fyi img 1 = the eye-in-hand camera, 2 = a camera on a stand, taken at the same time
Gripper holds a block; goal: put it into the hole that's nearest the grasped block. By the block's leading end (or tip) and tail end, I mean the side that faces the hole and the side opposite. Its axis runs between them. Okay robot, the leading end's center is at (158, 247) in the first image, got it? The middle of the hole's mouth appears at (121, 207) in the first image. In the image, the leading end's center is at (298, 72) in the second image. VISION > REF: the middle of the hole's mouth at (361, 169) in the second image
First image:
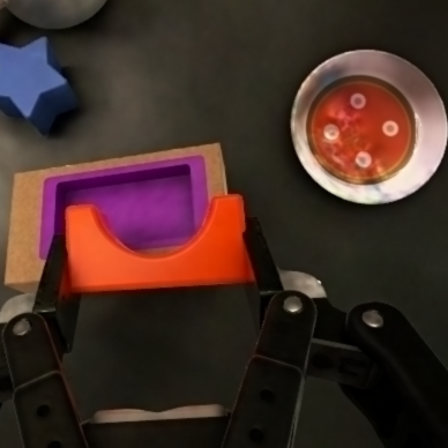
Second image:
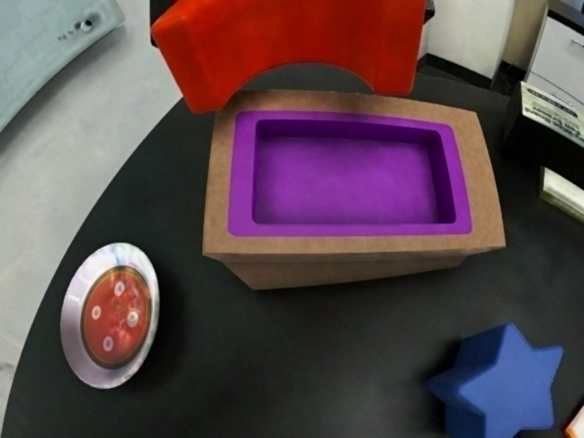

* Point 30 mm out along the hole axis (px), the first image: (98, 180)
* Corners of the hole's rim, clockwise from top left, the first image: (56, 182), (189, 163), (195, 236), (52, 251)
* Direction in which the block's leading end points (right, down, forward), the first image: [0.06, 0.15, 0.99]
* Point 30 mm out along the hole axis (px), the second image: (396, 114)
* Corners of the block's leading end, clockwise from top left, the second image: (213, 63), (387, 46), (412, 97), (191, 116)
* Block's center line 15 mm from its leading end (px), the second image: (291, 27)
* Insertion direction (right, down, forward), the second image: [-0.03, 0.23, 0.97]
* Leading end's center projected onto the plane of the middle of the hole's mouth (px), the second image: (295, 100)
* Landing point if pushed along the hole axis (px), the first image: (166, 256)
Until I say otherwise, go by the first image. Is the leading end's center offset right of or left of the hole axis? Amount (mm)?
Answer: 20.8 mm right
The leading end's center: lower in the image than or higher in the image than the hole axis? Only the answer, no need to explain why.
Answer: Lower
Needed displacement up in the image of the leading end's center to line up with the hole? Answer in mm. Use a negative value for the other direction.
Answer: 24.7
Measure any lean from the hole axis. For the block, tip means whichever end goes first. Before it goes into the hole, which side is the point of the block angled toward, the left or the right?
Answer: It's angled toward the left.
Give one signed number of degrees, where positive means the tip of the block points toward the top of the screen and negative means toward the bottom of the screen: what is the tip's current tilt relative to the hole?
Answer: 13
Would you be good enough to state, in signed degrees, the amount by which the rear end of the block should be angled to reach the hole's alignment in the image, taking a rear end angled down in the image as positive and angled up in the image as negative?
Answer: -13°
